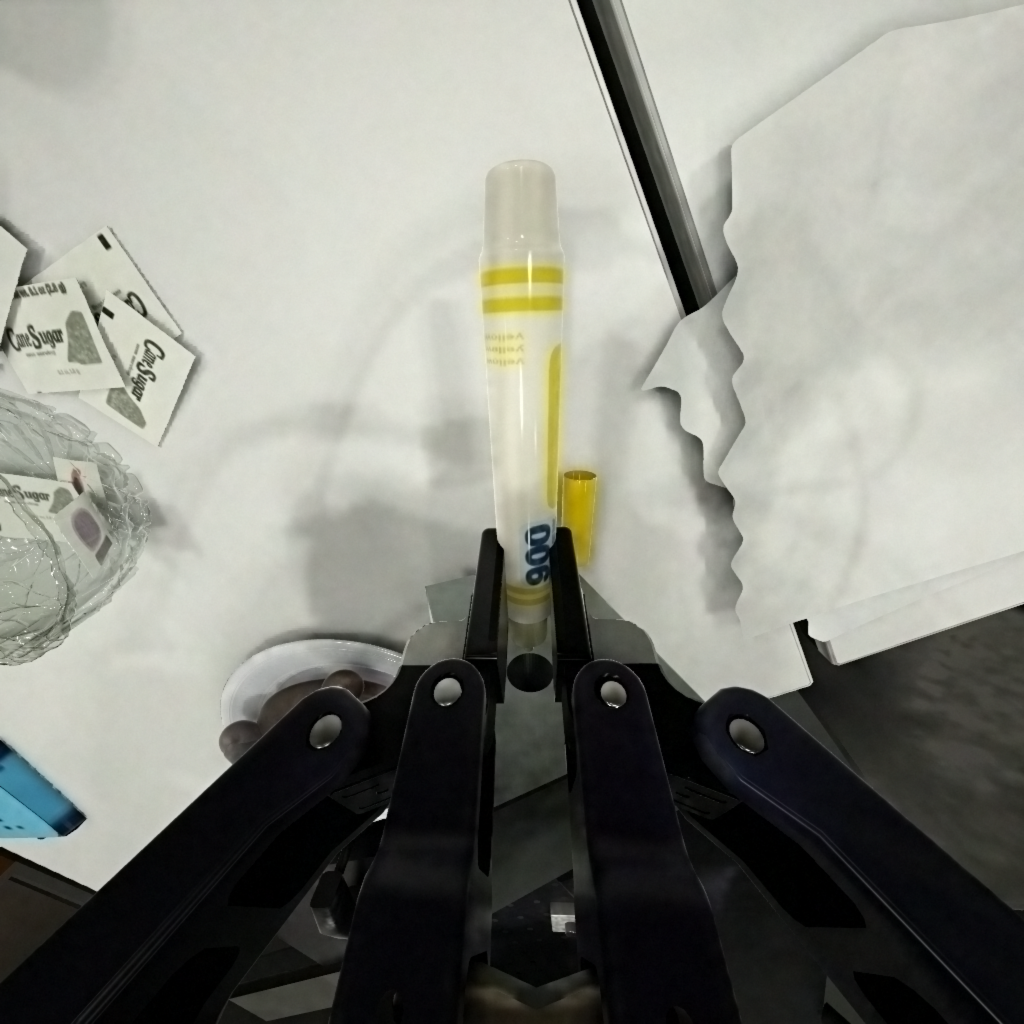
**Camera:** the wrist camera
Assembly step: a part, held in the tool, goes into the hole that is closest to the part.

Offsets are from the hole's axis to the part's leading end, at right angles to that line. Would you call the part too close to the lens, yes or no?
Yes
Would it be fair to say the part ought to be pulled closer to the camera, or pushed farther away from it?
pushed
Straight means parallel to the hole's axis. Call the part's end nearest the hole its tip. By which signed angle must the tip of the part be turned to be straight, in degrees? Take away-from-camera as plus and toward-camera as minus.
-5°
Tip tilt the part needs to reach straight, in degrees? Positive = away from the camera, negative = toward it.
-5°
